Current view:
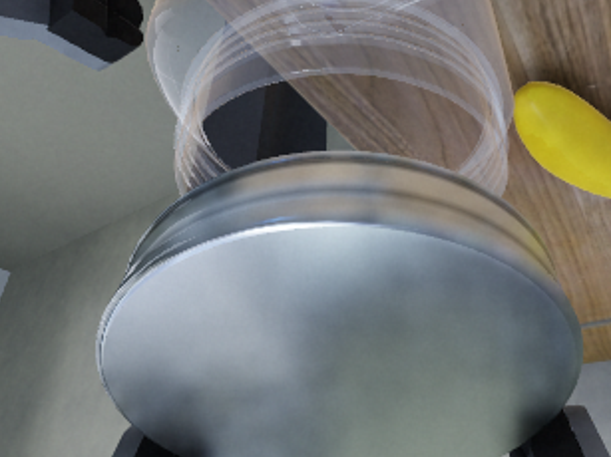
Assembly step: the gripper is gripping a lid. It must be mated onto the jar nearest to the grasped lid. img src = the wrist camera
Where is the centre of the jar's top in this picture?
(343, 200)
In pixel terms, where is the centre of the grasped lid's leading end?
(344, 332)
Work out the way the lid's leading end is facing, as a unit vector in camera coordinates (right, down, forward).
[-0.02, -0.64, 0.77]
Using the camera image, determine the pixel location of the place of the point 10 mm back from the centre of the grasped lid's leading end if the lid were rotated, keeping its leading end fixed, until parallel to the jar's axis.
(344, 383)
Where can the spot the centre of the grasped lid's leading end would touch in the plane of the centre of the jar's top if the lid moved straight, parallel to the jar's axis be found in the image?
(345, 201)
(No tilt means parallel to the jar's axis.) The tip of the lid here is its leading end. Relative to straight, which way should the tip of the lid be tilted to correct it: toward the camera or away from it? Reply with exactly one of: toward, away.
toward
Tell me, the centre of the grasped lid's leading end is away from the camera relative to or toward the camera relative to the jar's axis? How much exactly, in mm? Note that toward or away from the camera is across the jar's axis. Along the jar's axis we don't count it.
Away, 0.7 mm
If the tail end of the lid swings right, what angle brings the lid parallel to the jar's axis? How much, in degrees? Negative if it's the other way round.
+1
